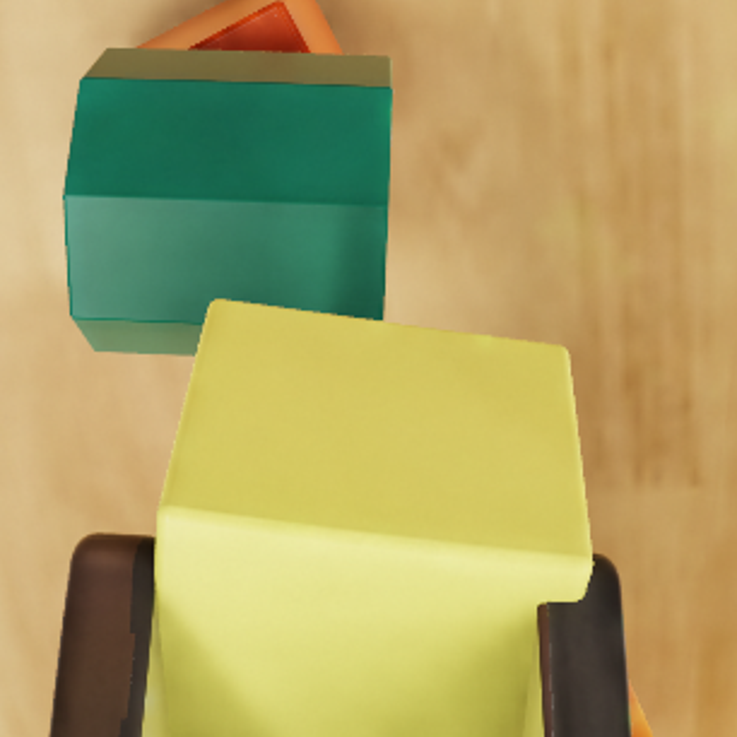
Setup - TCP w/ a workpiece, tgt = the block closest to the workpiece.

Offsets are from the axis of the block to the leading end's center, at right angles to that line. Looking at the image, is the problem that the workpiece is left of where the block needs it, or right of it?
It's right of it.

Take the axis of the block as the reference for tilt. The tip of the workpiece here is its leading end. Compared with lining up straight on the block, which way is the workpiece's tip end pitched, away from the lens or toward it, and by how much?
Toward the lens, 2°

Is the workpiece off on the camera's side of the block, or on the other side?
the other side

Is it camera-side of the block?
No.

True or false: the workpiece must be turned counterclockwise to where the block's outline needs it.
True

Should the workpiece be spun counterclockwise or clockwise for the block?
Counterclockwise

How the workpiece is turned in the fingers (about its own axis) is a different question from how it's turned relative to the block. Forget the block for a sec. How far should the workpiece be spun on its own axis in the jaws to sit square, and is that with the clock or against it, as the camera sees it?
7 degrees against the clock

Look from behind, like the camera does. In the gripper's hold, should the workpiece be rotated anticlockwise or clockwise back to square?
It should be rotated anticlockwise by 7 degrees.

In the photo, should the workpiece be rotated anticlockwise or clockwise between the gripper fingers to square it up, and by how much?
It should be rotated 7° anticlockwise between the fingers.
